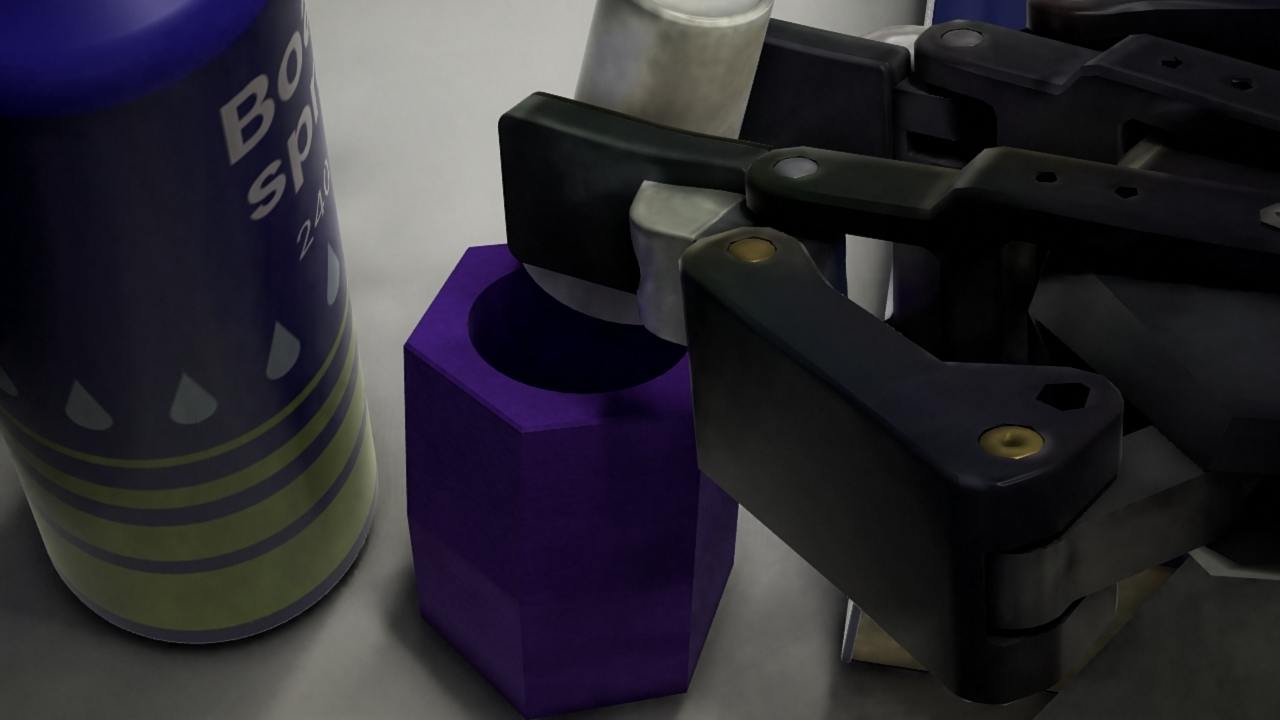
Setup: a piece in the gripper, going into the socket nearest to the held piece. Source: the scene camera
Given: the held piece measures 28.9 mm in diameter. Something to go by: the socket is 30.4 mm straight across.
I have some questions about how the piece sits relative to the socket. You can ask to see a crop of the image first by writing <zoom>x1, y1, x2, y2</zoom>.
<zoom>230, 0, 810, 580</zoom>
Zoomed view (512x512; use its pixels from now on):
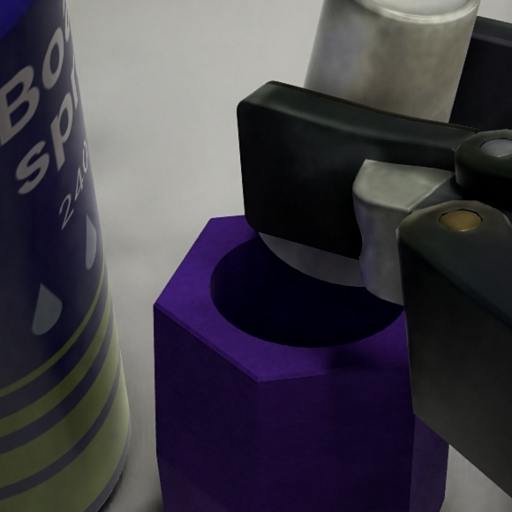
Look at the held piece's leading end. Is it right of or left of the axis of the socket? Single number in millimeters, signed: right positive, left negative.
5.1
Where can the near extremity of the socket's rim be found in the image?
(307, 347)
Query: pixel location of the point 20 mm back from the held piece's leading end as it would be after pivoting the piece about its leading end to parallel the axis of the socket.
(350, 112)
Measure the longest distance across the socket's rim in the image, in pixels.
200
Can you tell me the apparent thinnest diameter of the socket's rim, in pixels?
118
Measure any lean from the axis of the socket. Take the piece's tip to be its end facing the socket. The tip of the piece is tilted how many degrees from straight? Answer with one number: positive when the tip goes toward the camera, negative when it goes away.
-6°
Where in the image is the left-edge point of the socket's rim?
(209, 282)
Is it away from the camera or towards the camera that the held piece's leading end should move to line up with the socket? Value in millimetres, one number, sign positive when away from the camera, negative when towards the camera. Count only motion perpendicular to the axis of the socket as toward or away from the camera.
-7.8
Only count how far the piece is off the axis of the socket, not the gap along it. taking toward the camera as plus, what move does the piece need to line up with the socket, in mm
+7.8 mm
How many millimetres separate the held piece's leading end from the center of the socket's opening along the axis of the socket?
6.3 mm
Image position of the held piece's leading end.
(345, 223)
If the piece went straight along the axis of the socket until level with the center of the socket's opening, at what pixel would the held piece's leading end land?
(344, 257)
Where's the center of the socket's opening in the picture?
(310, 286)
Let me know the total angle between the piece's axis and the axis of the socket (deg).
11
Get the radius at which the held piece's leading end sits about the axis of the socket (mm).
9.3
